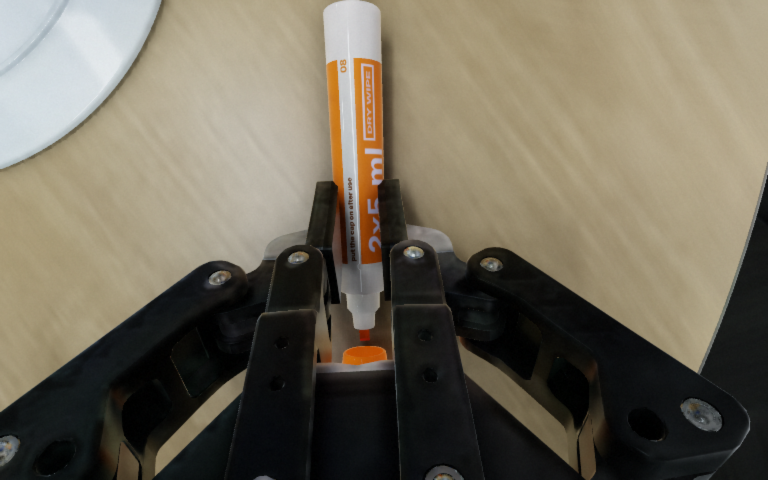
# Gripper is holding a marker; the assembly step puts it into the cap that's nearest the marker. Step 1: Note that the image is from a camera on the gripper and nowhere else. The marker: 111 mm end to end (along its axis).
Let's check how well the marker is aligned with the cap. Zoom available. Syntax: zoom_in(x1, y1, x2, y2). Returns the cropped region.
zoom_in(290, 250, 420, 380)
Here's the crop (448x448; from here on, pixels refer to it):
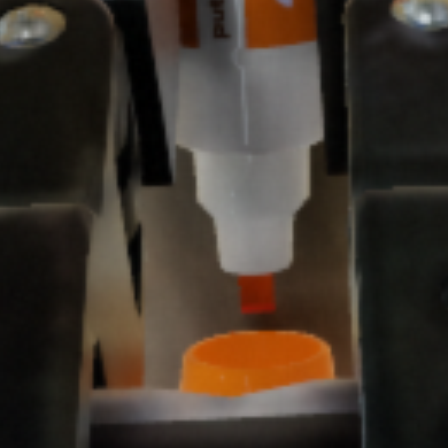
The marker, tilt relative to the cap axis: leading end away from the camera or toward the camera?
Away
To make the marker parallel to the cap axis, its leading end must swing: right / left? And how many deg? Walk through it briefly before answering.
Leading end at [258, 317]
30 mm back along its center line: [247, 28]
If it were straight, that would be at [248, 25]
The difference has a component of 1.7 px left
At about 9.89 px/mm, that's 1.7 / 9.89 = 0.2 mm
Its tail end leans asin(0.2 / 30) = 0° that way
Answer: 0°
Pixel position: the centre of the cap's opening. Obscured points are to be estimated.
[257, 350]
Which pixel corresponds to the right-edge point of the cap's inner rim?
[320, 347]
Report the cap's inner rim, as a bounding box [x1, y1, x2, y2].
[194, 332, 320, 369]
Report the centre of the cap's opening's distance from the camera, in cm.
15.6 cm
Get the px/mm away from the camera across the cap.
2.8
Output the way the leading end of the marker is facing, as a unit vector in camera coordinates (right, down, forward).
[0.03, 0.99, 0.11]
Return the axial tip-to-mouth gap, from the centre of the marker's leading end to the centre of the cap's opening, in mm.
2.8 mm
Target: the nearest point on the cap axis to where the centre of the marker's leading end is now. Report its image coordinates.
[256, 322]
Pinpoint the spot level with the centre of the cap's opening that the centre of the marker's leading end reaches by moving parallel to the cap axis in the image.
[259, 344]
